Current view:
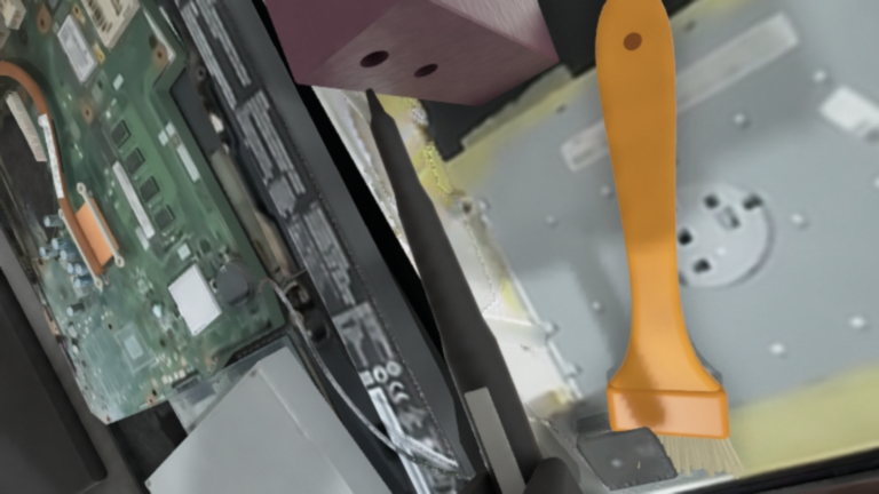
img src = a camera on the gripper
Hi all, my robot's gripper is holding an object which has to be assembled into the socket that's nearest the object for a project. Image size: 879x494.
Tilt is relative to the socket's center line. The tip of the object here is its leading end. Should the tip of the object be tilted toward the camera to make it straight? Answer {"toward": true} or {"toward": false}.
{"toward": true}

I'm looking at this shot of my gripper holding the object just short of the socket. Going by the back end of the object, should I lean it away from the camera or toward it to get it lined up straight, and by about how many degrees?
Away from the camera, 8.0°

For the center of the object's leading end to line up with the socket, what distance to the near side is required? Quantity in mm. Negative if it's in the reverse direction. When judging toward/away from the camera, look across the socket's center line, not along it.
0.2
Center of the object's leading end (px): (368, 90)
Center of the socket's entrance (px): (374, 59)
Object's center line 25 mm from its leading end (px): (417, 214)
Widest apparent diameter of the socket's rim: 31 px
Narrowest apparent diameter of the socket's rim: 13 px
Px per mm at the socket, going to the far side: 2.3
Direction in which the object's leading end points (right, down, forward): [-0.37, -0.92, 0.12]
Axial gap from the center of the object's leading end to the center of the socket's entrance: 4.9 mm
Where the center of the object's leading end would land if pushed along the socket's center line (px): (359, 65)
